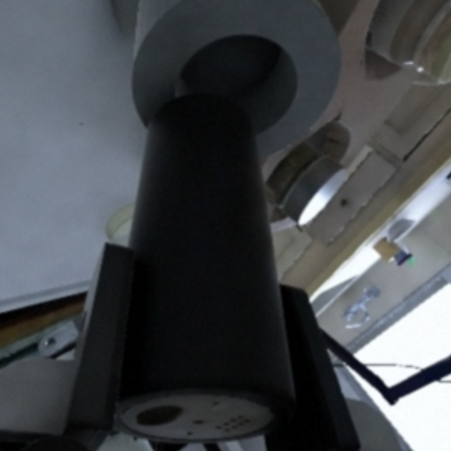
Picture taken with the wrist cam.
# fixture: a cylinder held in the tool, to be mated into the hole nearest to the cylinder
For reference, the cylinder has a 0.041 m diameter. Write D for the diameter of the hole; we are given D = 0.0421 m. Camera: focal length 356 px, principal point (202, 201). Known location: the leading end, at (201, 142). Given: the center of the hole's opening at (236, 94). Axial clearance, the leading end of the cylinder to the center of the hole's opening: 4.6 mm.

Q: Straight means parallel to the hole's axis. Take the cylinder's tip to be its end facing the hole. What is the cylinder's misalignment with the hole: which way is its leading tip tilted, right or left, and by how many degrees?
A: Right, 2.2 degrees
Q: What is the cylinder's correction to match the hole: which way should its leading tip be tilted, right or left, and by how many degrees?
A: Left, 2.2 degrees
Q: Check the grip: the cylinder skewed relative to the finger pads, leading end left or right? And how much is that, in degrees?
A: right, 1.0°
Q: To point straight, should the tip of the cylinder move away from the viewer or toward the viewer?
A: toward
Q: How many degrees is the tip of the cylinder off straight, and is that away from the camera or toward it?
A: 8.7°, away from the camera
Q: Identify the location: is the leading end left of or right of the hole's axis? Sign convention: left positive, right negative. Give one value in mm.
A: 15.0
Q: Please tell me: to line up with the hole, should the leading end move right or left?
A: right
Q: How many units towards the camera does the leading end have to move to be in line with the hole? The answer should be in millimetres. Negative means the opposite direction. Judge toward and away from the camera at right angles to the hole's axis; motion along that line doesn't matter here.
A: 15.4
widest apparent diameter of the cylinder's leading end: 110 px
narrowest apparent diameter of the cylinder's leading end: 92 px
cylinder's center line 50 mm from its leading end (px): (201, 248)
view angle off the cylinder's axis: 34.7°
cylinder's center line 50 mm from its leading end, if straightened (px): (212, 262)
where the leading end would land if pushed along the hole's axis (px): (200, 134)
